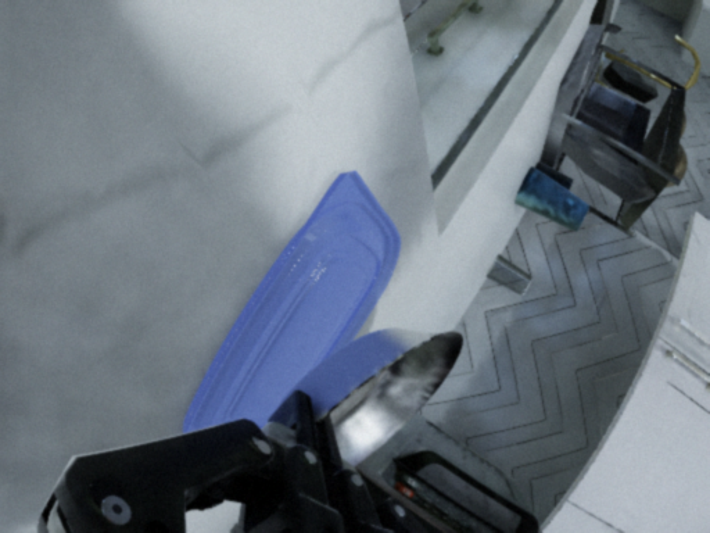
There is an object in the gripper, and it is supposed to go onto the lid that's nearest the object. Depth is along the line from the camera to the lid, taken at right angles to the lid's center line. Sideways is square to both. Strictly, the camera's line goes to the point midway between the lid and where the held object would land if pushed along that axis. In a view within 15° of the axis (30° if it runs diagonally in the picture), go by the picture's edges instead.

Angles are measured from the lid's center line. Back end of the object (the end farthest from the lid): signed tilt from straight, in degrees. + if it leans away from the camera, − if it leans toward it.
-7°

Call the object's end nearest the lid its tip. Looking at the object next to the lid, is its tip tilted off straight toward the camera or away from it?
Its tip is tilted off away from the camera.

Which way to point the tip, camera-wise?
Toward the camera.

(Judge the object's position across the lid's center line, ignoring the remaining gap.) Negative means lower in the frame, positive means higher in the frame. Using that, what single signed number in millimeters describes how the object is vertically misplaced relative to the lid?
-6 mm

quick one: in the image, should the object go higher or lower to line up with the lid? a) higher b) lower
a

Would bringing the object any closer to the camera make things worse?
No

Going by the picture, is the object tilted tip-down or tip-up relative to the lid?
tip-up

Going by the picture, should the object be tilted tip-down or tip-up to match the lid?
tip-down

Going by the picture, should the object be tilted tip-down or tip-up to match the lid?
tip-down
